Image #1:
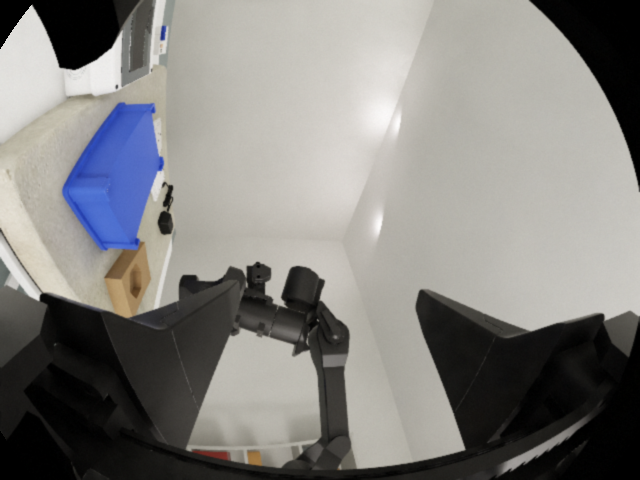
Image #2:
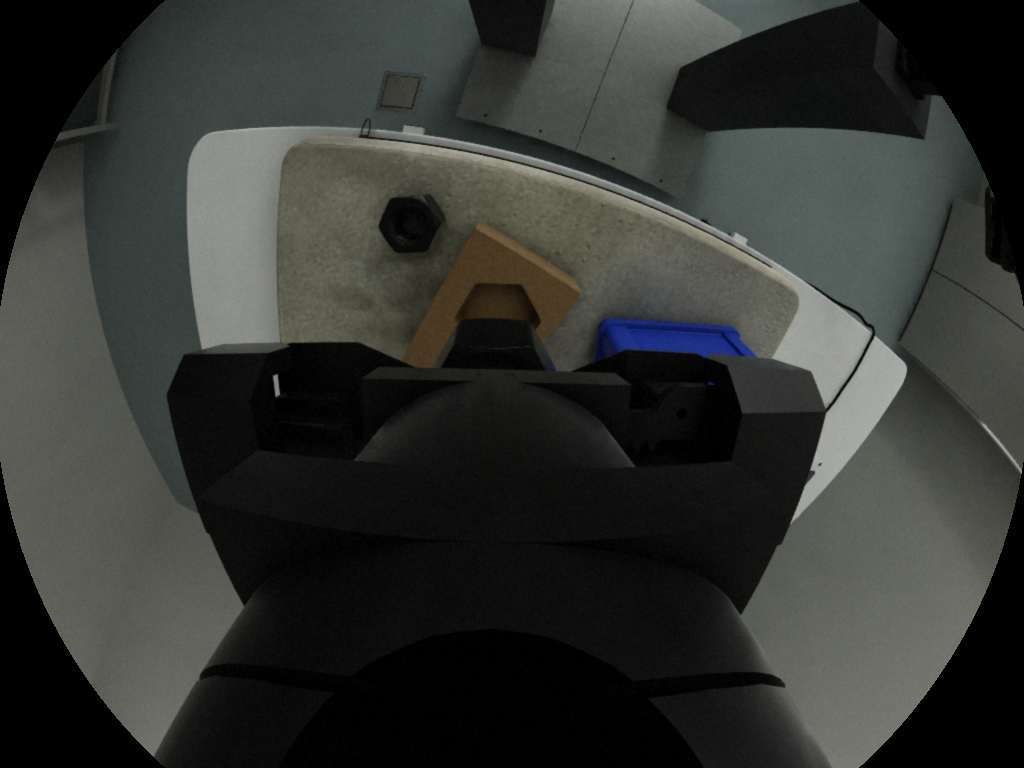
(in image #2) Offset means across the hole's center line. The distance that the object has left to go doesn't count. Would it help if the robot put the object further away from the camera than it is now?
Yes

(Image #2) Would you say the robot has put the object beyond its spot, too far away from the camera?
No

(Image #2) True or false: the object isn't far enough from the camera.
True
